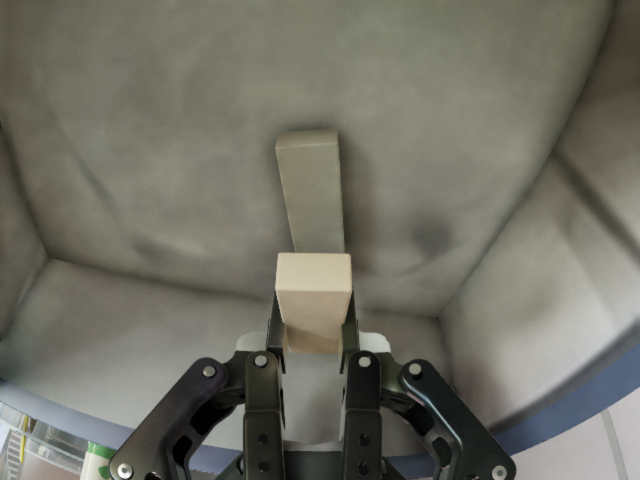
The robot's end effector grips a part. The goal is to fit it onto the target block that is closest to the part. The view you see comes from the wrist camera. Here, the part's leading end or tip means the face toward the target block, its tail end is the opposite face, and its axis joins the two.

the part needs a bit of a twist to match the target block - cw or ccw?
ccw
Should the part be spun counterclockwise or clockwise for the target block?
Counterclockwise
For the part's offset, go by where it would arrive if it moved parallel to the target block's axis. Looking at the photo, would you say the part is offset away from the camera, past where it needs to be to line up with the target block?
Yes
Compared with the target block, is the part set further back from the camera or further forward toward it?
Further back
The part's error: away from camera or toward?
Away from the camera.
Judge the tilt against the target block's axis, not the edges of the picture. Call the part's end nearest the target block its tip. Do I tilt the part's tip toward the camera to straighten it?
No.
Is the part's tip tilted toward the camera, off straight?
Yes.
